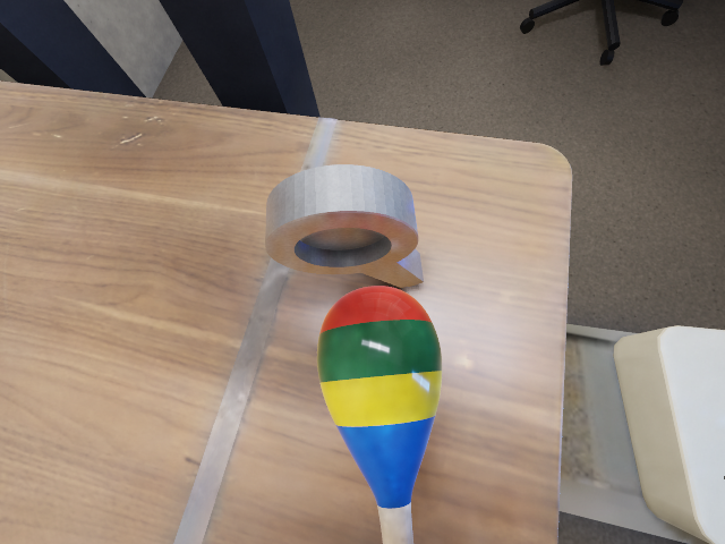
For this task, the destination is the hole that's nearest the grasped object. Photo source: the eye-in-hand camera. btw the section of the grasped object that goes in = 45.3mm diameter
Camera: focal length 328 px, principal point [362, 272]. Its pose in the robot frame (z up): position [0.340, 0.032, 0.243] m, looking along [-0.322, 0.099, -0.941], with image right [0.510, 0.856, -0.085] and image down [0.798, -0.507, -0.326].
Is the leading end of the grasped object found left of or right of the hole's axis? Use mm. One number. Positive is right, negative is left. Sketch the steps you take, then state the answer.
Leading end at [371, 289], hole at [343, 250]
Gap along the axis ≈ 24.3 mm
Pushed straight in, it lands at [367, 244]
Its miss has a component of 24.8 px right
Scale that way ≈ 1.91 px/mm
Offset = 24.8 / 1.91 = 13.0 mm
=> 13.0
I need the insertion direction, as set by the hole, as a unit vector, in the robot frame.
[-0.89, 0.45, 0.00]
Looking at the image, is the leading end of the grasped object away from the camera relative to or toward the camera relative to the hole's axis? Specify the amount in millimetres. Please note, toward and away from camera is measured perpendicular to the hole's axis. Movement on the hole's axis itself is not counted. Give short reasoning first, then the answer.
Leading end at [371, 289], hole at [343, 250]
Gap along the axis ≈ 24.3 mm
Pushed straight in, it lands at [367, 244]
Its miss has a component of 4.1 px toward the camera
Scale that way ≈ 0.77 px/mm
Offset = 4.1 / 0.77 = 5.3 mm
=> 5.3 mm toward
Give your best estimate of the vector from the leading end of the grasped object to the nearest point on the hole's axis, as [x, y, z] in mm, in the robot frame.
[-6.0, -12.0, -4.3]
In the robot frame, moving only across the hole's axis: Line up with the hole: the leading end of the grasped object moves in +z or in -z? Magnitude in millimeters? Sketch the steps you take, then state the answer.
Move right ≈ -13.0 mm, along [0.45, 0.89, -0.08]
Move away from the camera ≈ 5.3 mm, along [-0.03, -0.07, -1.00]
z: -13.0 × -0.08 + 5.3 × -1.0 = -4.3 mm
=> 4.3 mm -z
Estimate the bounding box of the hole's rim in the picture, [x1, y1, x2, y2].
[294, 227, 391, 267]
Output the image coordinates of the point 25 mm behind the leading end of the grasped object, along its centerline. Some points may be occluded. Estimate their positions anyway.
[377, 340]
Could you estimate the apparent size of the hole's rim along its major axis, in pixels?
97
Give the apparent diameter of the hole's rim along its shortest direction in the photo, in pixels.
39
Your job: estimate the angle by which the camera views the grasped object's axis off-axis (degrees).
75
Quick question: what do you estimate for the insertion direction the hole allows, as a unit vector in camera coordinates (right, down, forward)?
[-0.07, -0.94, 0.33]
